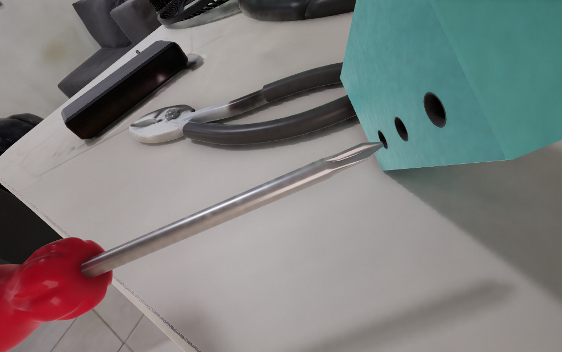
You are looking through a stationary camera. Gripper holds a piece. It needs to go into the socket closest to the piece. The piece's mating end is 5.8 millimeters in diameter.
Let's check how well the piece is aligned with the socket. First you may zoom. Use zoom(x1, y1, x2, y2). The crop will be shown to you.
zoom(240, 40, 470, 270)
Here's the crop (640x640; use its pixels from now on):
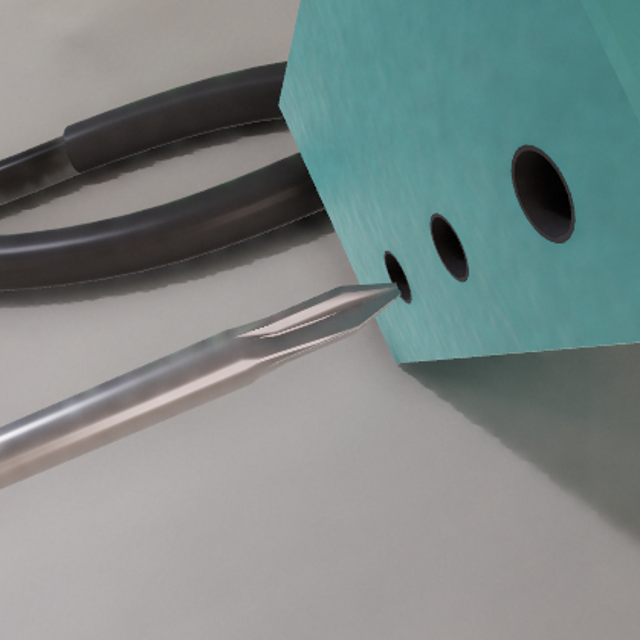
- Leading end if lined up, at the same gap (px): (373,280)
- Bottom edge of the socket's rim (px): (462,278)

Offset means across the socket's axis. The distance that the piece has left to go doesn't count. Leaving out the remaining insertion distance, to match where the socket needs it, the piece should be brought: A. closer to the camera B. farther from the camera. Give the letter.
B

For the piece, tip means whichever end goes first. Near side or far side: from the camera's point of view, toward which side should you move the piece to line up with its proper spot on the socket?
Far side
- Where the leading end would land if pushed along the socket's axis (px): (480,253)
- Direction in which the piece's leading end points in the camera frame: [0.91, -0.39, -0.11]
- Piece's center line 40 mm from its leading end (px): (15,451)

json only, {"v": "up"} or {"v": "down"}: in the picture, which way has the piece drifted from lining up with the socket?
{"v": "down"}
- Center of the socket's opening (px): (448,247)

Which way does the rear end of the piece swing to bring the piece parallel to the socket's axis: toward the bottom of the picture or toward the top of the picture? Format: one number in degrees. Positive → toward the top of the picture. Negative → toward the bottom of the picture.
-1
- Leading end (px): (397,289)
